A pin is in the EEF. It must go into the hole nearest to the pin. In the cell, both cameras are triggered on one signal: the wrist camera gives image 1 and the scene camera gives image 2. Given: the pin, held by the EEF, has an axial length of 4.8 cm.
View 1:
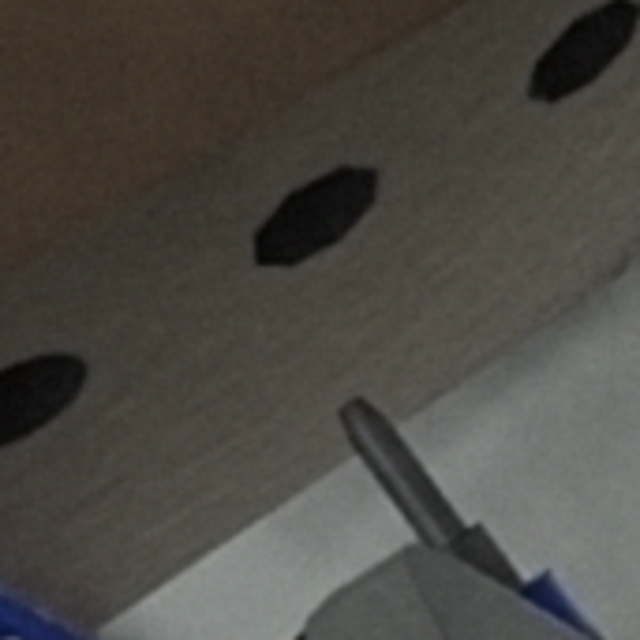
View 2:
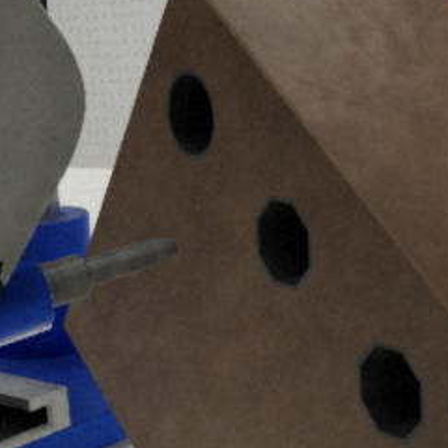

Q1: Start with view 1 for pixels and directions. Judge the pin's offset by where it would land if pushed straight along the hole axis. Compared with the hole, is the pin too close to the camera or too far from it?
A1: Too far

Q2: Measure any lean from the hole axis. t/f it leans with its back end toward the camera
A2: false

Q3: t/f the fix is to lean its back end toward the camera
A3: true

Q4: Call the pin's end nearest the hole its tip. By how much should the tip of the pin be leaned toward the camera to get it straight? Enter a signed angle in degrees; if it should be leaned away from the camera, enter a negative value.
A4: -10°

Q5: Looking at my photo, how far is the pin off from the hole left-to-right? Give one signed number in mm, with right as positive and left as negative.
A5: -8 mm

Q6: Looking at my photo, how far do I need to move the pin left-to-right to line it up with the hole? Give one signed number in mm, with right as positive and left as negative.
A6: +8 mm

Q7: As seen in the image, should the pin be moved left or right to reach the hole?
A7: Right
